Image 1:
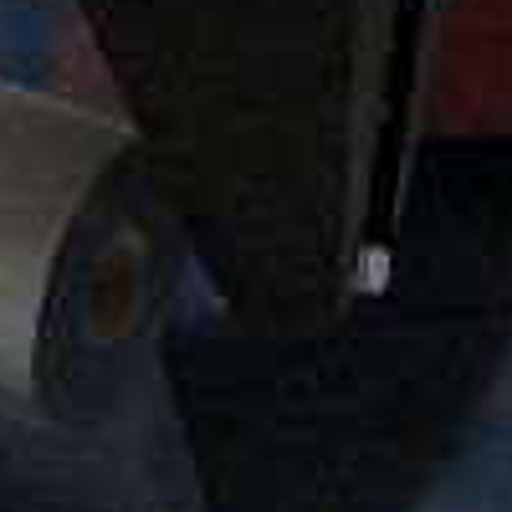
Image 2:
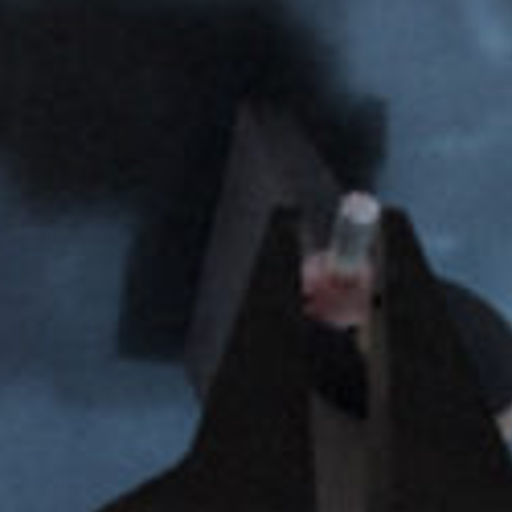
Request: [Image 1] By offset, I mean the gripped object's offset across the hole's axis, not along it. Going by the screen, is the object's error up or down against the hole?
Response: The error is up on the screen.
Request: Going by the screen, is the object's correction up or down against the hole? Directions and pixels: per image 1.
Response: The correction is down on the screen.
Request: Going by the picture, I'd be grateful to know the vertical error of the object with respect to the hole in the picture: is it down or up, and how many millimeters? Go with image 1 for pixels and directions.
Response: Up, 3.4 mm
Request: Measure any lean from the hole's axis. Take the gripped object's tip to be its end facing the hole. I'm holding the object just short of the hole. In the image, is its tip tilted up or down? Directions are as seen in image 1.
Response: Down
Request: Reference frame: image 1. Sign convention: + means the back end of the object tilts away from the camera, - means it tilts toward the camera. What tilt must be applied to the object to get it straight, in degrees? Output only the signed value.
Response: +7
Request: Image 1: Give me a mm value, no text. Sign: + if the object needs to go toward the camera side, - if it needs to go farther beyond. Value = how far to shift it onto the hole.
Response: 4.1
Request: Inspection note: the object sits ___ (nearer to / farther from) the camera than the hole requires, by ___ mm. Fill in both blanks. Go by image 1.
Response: Farther from, 4.1 mm
